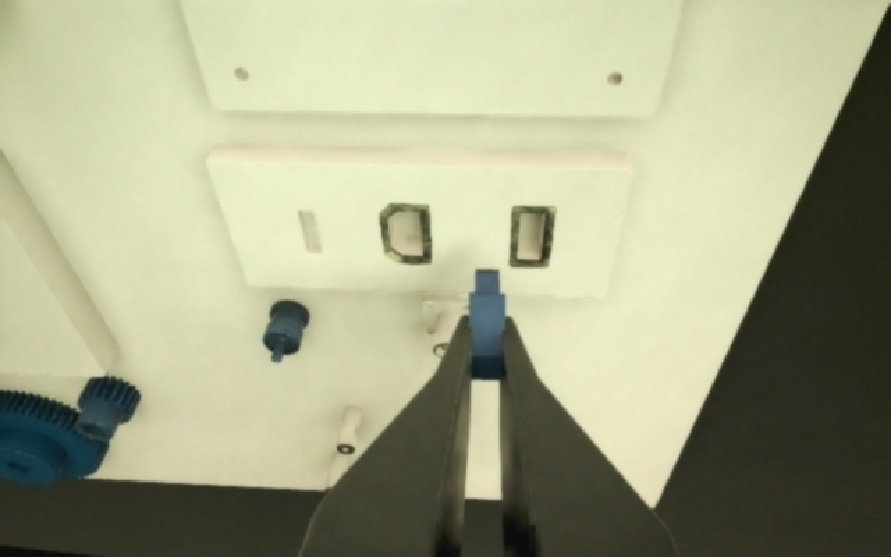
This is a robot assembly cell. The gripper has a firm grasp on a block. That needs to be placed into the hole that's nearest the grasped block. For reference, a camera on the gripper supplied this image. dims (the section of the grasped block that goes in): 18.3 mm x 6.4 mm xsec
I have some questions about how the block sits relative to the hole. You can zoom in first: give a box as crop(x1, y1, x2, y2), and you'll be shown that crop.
crop(370, 180, 610, 420)
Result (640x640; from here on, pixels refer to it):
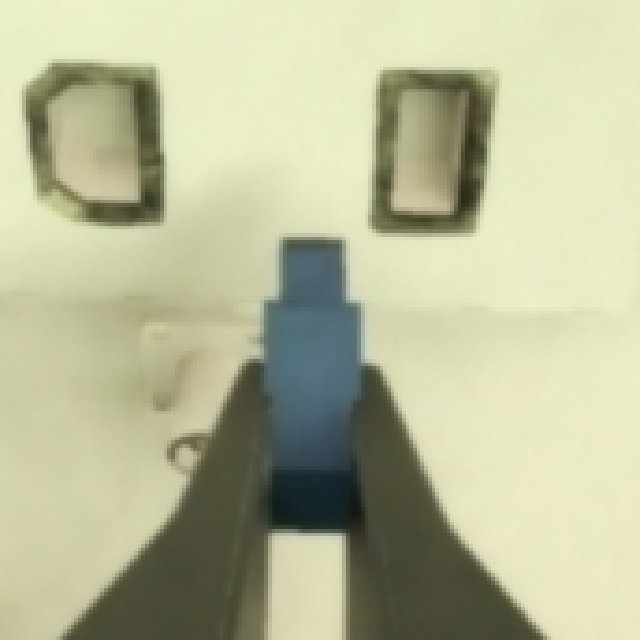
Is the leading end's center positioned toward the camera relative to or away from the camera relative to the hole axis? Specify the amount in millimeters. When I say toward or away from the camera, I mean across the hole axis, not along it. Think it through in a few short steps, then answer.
Leading end at (310, 300), hole at (428, 156)
Gap along the axis ≈ 20.3 mm
Pushed straight in, it lands at (314, 169)
Its miss has a component of 11.8 px away from the camera
Scale that way ≈ 6.7 px/mm
Offset = 11.8 / 6.7 = 1.8 mm
Answer: Away, 1.8 mm
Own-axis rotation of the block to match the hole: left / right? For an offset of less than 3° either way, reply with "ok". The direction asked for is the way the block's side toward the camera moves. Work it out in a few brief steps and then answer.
Across its leading end, its midline runs from (279, 300) to (341, 301)
Matched to the hole, that would run from (279, 300) to (341, 301)
So it's rolled about 0°
Answer: ok
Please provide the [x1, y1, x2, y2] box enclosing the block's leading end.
[278, 237, 345, 360]
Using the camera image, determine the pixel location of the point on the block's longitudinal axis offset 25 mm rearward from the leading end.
(309, 494)
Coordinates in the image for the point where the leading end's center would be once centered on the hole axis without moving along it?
(433, 288)
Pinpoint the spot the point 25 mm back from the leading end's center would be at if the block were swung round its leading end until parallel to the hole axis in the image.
(304, 494)
